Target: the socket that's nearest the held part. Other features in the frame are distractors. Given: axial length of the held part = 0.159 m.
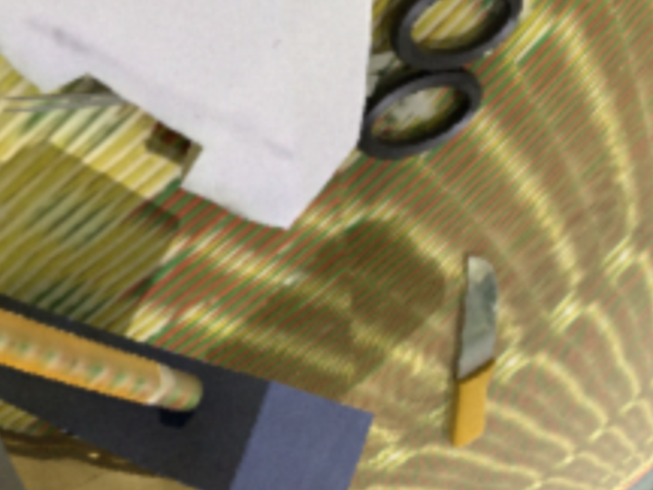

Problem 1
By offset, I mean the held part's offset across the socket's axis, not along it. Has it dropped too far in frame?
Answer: No
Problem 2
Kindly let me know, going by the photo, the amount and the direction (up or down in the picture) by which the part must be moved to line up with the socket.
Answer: Down, 2.9 mm
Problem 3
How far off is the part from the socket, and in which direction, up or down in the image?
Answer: 2.9 mm up
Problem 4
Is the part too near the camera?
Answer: Yes
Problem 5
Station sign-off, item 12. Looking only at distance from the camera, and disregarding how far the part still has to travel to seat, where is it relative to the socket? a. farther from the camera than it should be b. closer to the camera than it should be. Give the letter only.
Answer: b
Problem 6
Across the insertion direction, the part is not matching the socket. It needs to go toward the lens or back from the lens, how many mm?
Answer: Back from the lens, 3.5 mm.
